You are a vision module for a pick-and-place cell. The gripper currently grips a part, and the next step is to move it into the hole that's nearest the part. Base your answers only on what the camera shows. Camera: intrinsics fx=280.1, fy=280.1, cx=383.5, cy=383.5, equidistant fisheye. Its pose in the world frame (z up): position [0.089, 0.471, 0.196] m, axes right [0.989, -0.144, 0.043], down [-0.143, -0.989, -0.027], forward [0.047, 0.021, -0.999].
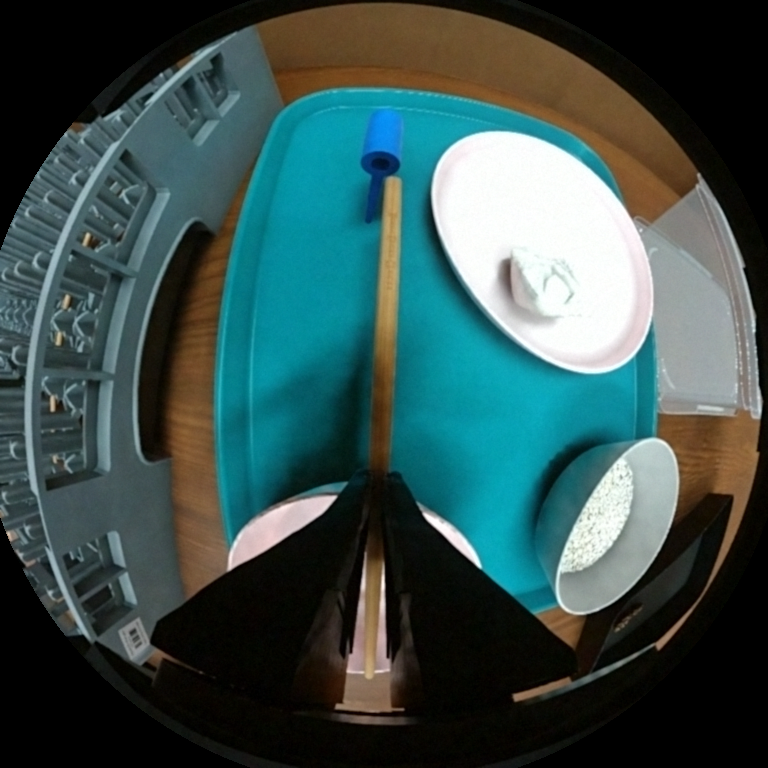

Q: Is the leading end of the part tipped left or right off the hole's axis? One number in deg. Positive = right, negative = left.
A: -1
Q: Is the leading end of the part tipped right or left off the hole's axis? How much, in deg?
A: 1 degree left
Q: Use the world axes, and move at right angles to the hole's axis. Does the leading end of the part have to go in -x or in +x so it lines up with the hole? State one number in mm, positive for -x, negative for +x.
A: +6.2
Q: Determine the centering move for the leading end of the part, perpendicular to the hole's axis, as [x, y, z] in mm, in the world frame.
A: [-6.2, 1.4, 2.6]
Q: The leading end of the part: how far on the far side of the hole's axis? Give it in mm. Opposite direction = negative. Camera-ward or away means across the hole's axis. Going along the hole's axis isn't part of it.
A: +2.6
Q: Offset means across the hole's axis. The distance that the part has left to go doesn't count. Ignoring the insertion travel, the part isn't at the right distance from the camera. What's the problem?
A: It's too far from the camera.
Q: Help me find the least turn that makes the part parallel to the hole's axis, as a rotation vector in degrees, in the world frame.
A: [2, 0, -1]
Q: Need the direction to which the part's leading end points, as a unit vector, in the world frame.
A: [0.19, 0.98, -0.03]
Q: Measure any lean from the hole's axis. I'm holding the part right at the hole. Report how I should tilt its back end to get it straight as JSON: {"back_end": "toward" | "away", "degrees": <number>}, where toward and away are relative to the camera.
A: {"back_end": "away", "degrees": 2}
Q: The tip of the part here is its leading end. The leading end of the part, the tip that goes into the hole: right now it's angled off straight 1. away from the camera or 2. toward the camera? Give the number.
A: 1
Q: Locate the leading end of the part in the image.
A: (393, 180)
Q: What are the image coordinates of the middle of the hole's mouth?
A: (380, 164)
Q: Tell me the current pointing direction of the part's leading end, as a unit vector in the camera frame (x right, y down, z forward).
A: [0.05, -1.00, 0.06]
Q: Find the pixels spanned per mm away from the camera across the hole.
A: 1.5
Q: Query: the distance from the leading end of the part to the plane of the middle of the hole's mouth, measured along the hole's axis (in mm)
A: 8.0
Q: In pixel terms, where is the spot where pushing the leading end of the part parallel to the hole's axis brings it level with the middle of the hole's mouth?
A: (394, 169)
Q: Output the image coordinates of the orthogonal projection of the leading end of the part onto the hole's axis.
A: (378, 176)
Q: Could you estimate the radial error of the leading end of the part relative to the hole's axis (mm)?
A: 6.9
